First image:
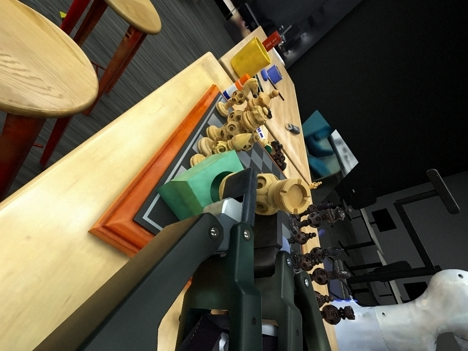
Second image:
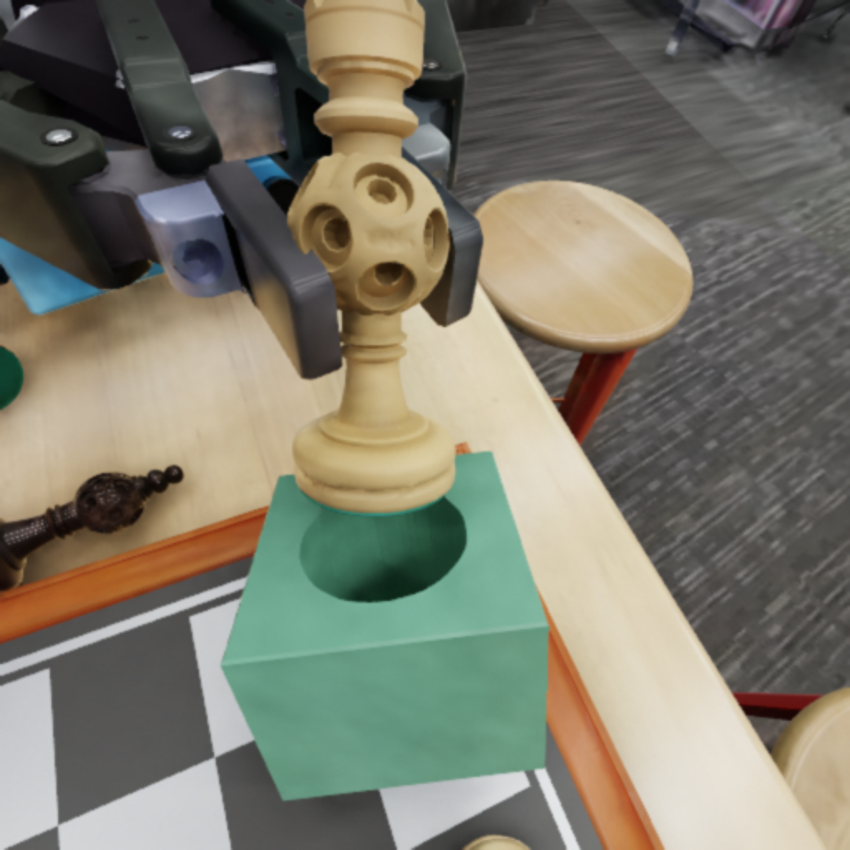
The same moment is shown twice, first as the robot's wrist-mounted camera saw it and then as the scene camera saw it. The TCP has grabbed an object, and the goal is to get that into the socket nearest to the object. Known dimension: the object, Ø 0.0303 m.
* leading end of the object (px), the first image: [235, 191]
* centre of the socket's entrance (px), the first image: [227, 190]
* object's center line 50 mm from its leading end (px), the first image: [269, 193]
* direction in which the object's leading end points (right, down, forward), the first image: [-0.38, 0.05, 0.92]
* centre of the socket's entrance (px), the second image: [383, 536]
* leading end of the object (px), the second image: [376, 479]
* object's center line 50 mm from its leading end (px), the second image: [372, 195]
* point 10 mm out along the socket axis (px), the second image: [376, 497]
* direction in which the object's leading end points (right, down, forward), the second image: [-0.02, 0.93, 0.36]
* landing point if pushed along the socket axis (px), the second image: [386, 533]
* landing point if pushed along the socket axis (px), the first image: [226, 190]

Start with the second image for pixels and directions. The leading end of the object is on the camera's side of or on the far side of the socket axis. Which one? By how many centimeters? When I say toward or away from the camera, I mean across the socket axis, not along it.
far side, 0.06 cm

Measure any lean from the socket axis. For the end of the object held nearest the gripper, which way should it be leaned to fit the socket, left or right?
left

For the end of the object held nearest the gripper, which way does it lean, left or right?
right

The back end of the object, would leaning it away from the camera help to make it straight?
No

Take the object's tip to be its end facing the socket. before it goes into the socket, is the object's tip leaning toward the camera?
yes
